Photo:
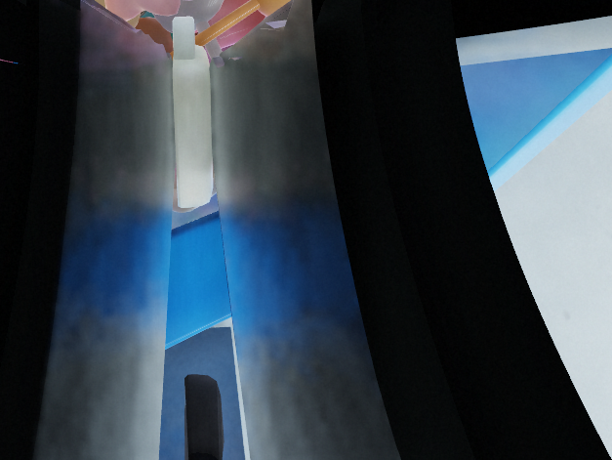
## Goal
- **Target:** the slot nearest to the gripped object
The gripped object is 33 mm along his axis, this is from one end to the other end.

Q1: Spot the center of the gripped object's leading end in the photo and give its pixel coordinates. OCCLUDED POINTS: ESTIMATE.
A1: [194, 192]
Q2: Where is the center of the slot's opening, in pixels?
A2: [203, 418]
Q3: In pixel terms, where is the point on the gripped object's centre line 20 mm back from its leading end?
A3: [191, 89]
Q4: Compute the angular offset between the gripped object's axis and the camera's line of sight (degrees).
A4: 52.0
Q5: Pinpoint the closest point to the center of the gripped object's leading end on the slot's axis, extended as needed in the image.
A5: [195, 231]
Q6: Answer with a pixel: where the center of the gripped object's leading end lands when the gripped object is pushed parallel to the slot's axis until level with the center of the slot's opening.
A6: [201, 362]
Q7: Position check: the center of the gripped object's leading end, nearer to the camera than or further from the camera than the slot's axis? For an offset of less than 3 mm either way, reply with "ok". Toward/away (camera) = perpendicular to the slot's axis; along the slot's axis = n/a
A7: Further
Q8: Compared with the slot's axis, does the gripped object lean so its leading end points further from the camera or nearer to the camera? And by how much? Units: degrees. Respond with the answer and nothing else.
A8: 2.0° further
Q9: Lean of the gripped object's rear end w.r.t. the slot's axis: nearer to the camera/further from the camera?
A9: Nearer
